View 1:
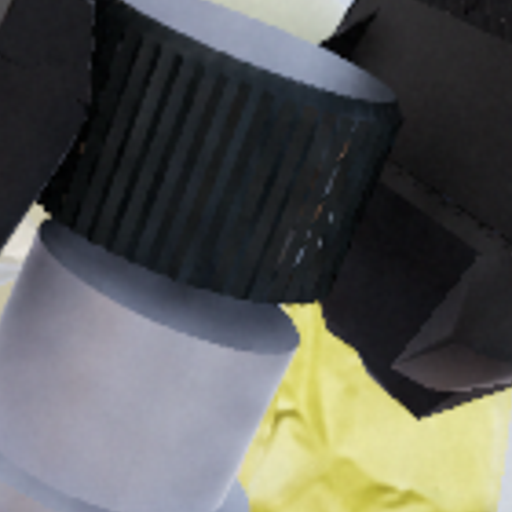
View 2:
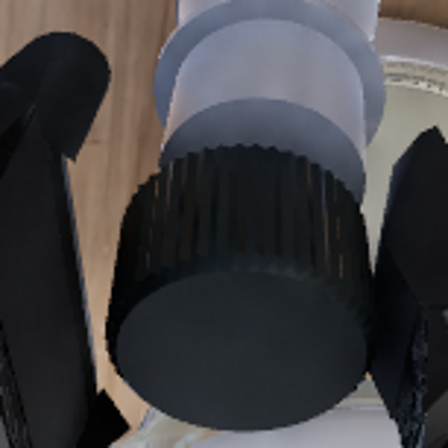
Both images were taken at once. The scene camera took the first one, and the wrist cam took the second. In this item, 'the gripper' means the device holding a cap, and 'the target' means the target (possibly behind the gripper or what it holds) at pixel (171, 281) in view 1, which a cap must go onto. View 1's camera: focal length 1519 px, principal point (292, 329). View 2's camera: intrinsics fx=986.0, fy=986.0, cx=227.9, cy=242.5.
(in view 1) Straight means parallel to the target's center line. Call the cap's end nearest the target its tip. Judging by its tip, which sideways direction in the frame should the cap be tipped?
Left
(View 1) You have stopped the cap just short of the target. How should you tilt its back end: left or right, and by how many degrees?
Right, 3°
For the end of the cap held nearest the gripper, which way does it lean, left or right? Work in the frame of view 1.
left
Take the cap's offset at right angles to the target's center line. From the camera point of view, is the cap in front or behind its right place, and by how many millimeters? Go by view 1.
Behind, 7.2 mm
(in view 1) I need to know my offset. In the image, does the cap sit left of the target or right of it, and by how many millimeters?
Left of it, 1.5 mm
